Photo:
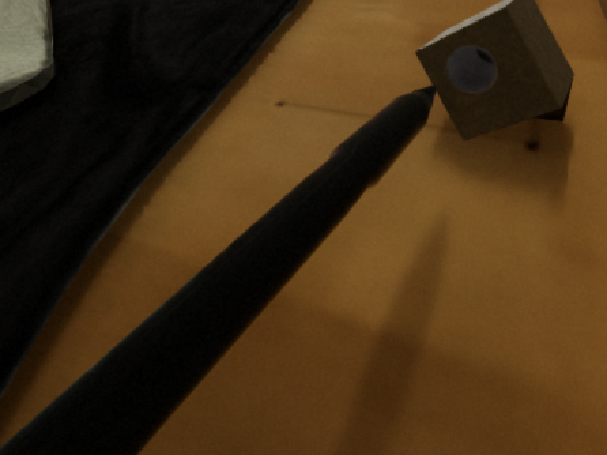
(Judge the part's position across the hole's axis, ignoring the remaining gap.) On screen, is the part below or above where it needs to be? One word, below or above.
below
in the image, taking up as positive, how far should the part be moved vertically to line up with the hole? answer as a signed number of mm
+1.2 mm
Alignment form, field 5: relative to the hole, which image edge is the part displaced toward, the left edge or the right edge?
Left edge
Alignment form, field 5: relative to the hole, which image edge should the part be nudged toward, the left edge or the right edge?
Right edge
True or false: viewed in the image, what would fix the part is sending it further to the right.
True
